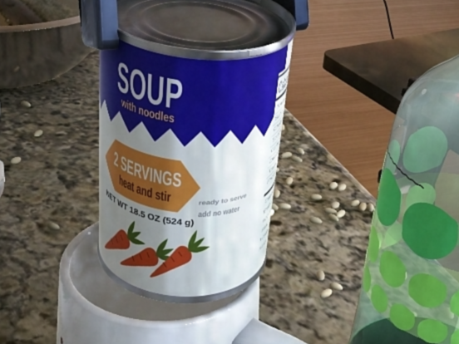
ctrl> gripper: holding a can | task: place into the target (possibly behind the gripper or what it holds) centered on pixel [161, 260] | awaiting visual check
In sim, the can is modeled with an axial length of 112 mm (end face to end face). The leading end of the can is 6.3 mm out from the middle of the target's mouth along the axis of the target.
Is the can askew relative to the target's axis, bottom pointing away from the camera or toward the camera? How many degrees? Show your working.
If it were straight, the can would be seen about 54° from end-on
It's seen about 54° from end-on
Its back end leans 54 - 54 = 0°
So: 0°

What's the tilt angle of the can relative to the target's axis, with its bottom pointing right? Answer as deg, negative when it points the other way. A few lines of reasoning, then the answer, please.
Bottom at (183, 250)
50 mm back along its center line: (189, 154)
If it were straight, that would be at (187, 153)
The difference has a component of 2.0 px right
At about 2.41 px/mm, that's 2.0 / 2.41 = 0.8 mm
Its back end leans asin(0.8 / 50) = 1° that way, so its bottom points left
So: -1

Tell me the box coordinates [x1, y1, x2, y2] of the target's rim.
[68, 211, 252, 319]

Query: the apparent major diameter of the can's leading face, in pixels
169 px

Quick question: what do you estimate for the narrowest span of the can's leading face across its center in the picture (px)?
98 px

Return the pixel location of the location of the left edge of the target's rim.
(67, 258)

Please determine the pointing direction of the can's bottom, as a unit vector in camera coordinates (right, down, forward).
[-0.13, 0.85, 0.51]

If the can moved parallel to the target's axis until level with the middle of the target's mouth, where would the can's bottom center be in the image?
(183, 261)
